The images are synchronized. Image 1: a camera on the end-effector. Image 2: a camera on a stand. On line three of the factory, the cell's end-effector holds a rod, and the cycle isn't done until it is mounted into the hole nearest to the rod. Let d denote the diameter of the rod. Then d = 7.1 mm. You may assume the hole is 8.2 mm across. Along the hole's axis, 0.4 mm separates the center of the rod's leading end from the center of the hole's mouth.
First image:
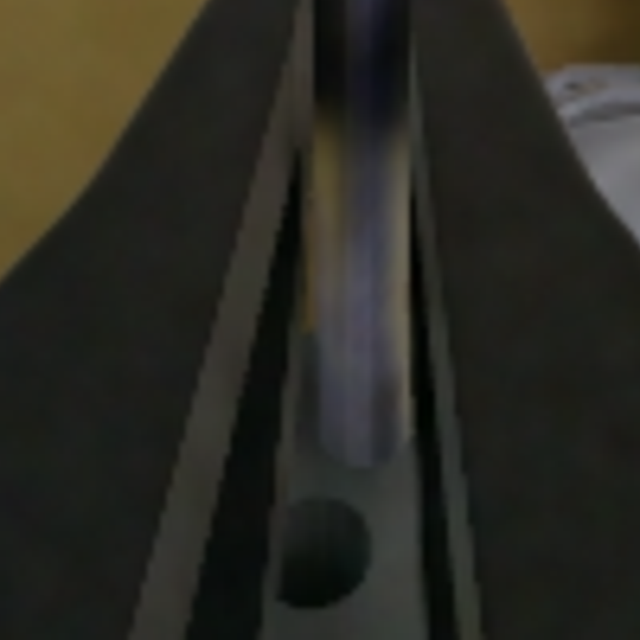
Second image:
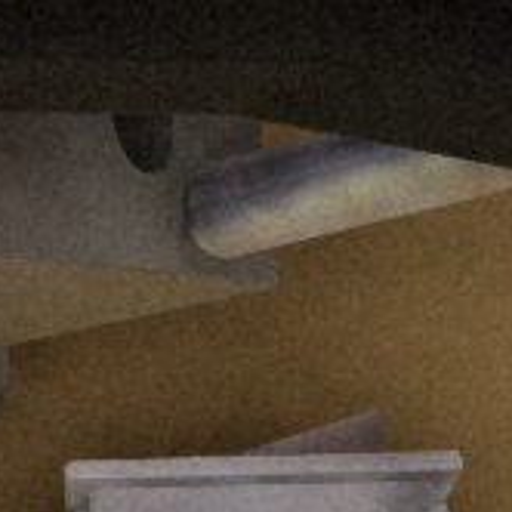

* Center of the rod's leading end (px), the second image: (205, 214)
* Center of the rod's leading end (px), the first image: (365, 433)
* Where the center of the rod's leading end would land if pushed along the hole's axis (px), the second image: (200, 215)
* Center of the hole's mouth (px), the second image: (142, 118)
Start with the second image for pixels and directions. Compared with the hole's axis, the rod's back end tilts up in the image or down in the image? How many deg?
0°
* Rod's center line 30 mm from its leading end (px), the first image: (363, 117)
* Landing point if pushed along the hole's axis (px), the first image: (365, 437)
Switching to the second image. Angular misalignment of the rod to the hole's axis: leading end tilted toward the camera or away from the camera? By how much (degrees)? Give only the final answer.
Toward, 1°
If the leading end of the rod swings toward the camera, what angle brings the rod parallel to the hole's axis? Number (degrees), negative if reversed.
-1
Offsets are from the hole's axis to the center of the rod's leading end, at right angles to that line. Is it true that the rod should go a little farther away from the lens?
No
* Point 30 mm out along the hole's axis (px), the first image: (315, 223)
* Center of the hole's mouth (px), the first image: (314, 550)
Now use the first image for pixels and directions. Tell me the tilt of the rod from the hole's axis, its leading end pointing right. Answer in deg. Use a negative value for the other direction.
1
